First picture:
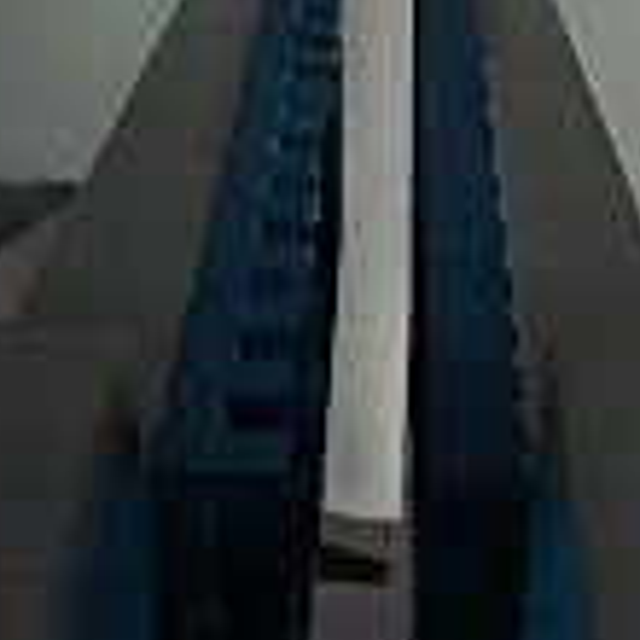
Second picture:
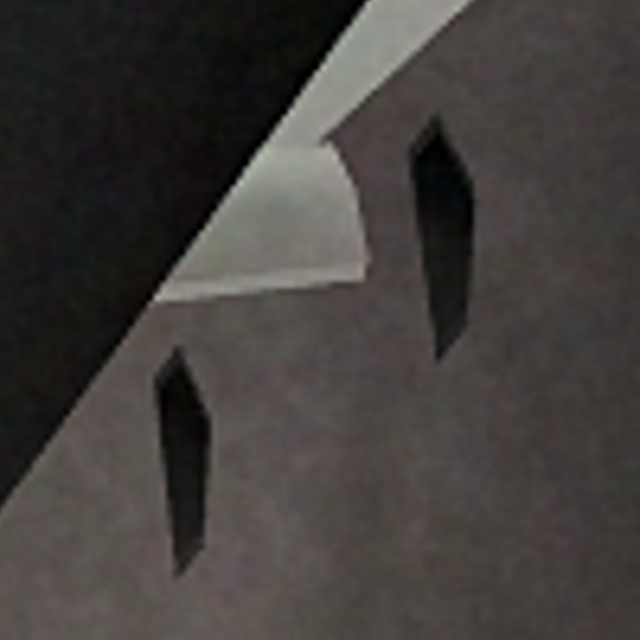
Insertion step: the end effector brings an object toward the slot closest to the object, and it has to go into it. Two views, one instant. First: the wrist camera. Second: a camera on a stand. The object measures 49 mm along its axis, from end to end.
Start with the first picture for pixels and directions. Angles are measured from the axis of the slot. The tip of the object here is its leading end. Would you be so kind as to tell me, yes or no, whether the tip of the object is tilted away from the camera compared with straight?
No
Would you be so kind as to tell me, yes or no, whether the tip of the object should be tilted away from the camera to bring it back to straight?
Yes
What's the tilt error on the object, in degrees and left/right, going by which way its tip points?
9° right
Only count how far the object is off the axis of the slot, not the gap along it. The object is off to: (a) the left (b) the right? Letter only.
b
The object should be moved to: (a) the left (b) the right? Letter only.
a
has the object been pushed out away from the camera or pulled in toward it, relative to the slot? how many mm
pushed out away from the camera, 1.7 mm
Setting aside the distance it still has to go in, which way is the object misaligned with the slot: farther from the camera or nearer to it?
Farther
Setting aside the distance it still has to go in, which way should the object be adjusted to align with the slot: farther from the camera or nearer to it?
Nearer
